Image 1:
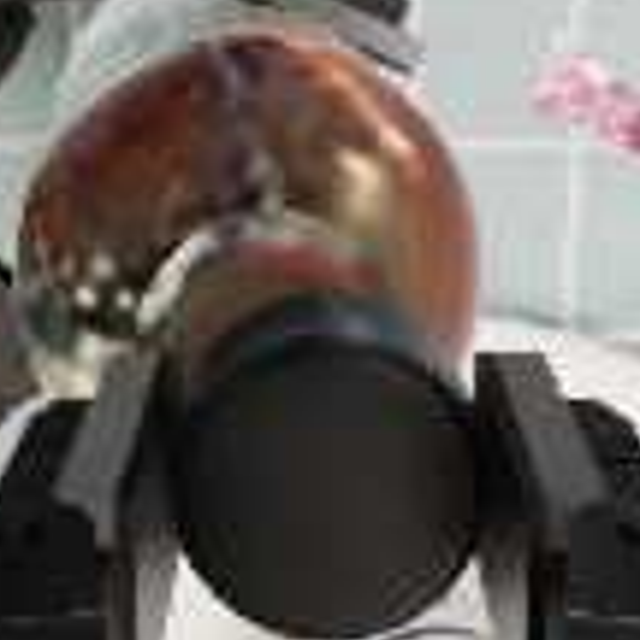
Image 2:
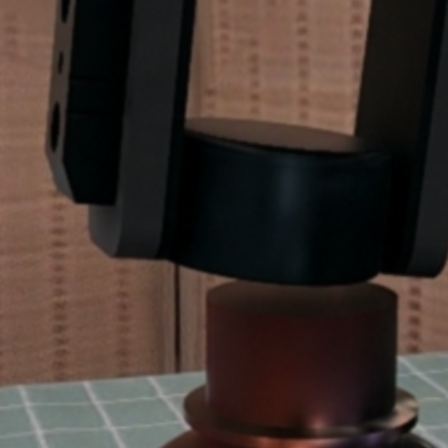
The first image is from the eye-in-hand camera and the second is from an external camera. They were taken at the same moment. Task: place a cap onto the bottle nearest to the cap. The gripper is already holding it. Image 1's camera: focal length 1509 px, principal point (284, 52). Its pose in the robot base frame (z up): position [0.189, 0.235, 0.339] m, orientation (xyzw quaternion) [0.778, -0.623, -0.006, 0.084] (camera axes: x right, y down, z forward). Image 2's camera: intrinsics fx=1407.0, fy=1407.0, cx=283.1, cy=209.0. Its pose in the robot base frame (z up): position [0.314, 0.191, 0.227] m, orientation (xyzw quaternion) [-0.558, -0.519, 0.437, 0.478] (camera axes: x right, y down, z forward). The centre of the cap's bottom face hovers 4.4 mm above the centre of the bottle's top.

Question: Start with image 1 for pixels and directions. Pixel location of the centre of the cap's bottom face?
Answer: (326, 435)
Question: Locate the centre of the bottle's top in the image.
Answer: (281, 389)
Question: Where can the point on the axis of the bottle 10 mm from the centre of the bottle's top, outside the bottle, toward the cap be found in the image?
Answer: (290, 425)
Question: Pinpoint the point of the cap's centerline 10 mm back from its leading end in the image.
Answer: (327, 471)
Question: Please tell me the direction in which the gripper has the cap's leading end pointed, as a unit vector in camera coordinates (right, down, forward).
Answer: [0.01, -0.10, 1.00]
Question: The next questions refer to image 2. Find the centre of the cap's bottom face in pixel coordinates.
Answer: (263, 257)
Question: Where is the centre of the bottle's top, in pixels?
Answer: (302, 294)
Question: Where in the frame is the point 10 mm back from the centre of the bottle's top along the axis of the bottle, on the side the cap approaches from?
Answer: (303, 218)
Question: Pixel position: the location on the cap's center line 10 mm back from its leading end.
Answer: (272, 183)
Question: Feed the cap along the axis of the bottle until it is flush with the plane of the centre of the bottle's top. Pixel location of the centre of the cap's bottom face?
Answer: (263, 290)
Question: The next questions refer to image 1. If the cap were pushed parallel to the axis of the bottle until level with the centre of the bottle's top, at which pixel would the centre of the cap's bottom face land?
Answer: (320, 419)
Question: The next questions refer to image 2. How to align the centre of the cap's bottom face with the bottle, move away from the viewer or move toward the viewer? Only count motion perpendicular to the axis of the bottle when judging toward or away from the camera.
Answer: Toward
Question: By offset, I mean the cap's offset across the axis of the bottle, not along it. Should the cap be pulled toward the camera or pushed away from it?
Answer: pulled
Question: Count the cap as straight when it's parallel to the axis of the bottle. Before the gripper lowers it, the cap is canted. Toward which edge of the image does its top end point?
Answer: Right
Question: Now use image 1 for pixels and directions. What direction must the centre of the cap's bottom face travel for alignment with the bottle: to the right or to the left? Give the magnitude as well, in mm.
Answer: Left, 3.2 mm
